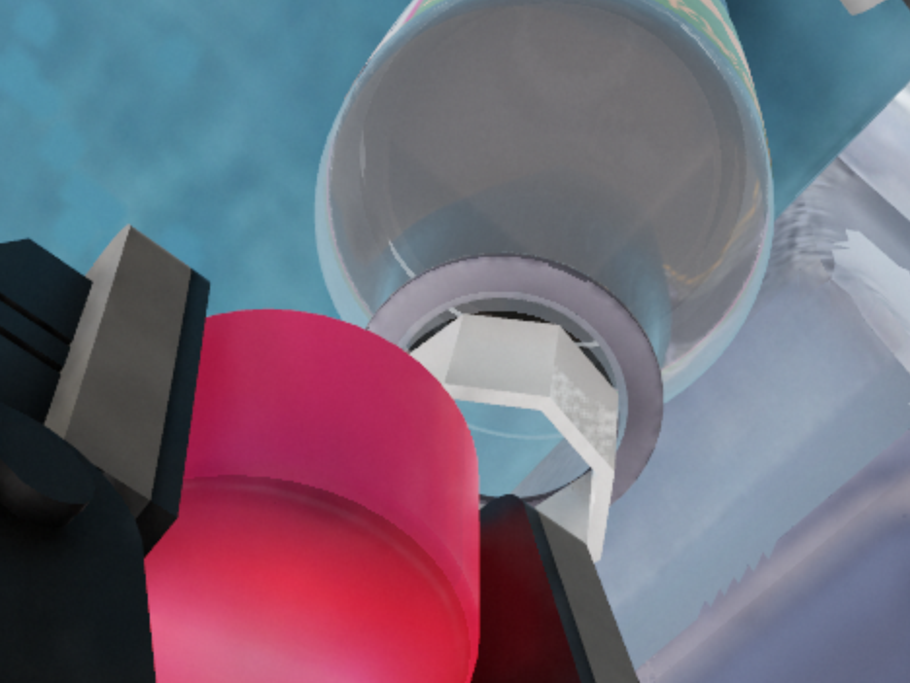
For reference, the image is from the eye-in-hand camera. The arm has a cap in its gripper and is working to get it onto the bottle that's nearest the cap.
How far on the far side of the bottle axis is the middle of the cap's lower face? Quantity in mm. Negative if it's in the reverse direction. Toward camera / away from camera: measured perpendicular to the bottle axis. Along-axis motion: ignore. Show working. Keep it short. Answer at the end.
Leading end at [282, 478], bottle at [484, 499]
Gap along the axis ≈ 23.3 mm
Pushed straight on, it lands at [338, 350]
Its miss has a component of 100.0 px closer to the camera
Scale that way ≈ 9.63 px/mm
Offset = 100.0 / 9.63 = 10.4 mm
Final answer: -10.4
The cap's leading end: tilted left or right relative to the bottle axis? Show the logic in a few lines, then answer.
Leading end at [282, 478]
10 mm back along its center line: [267, 564]
If it were straight, that would be at [251, 548]
The difference has a component of 19.3 px right
At about 14.18 px/mm, that's 19.3 / 14.18 = 1.4 mm
Its tail end leans asin(1.4 / 10) = 8° that way, so its leading end points left
Final answer: left
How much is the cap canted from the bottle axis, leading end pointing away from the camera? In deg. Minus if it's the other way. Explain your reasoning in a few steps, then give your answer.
If it were straight, the cap would be seen about 32° from end-on
It's seen about 38° from end-on
Its tail end leans 38 - 32 = 6° farther from the camera, so its leading end points closer to the camera
Final answer: -6
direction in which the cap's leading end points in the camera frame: [0.06, -0.60, 0.80]
